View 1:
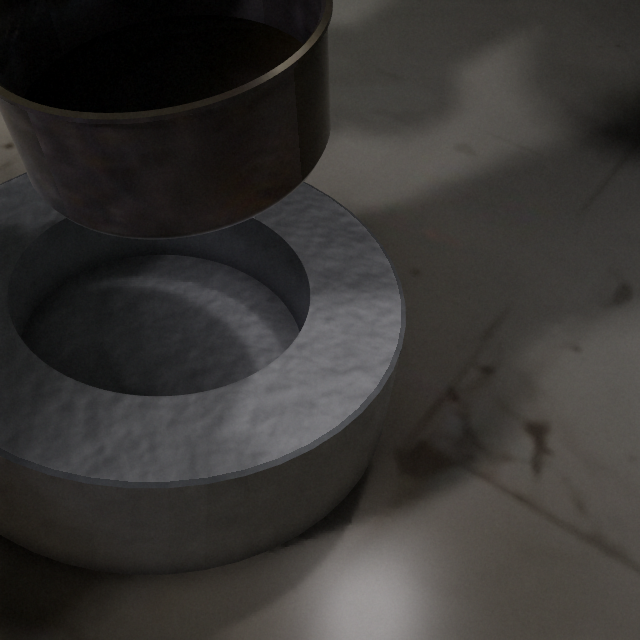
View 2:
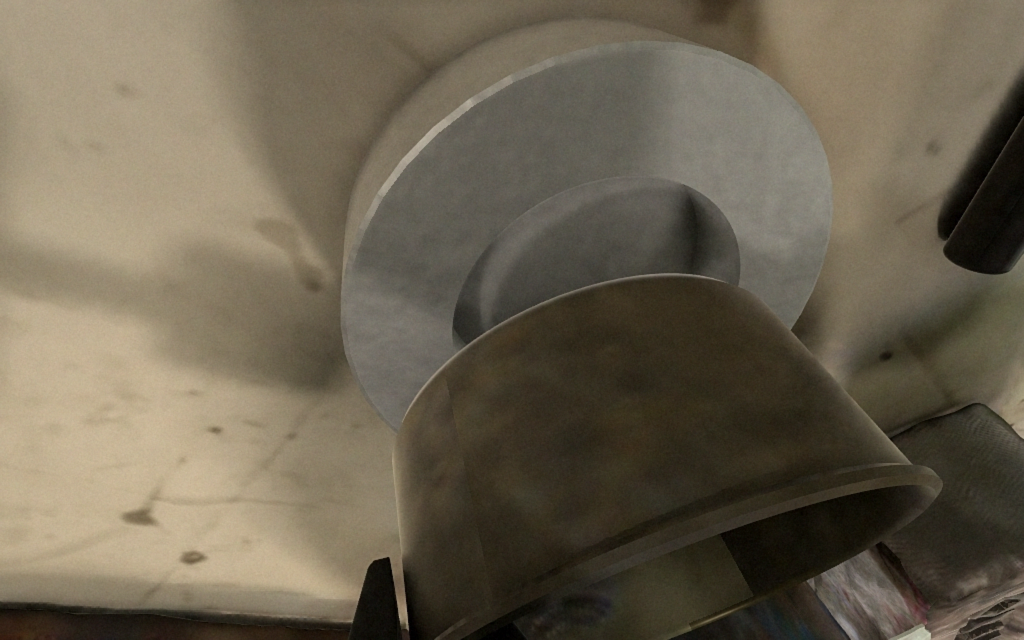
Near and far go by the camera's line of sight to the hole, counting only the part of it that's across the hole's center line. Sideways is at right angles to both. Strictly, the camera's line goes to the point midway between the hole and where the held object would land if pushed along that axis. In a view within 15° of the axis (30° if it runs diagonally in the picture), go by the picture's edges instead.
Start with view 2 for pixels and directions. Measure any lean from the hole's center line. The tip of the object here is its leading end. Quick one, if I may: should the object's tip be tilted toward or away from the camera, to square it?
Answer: Away
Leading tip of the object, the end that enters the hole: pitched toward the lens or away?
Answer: Toward the lens
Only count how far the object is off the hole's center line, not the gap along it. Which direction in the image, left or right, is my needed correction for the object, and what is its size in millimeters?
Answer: Right, 13.2 mm
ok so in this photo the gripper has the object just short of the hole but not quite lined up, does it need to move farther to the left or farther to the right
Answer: farther to the right
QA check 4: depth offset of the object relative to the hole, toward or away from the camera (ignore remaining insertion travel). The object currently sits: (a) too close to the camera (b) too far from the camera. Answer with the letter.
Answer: a
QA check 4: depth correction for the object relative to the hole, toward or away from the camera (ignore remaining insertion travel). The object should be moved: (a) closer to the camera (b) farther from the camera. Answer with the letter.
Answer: b
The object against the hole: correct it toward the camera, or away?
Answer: away
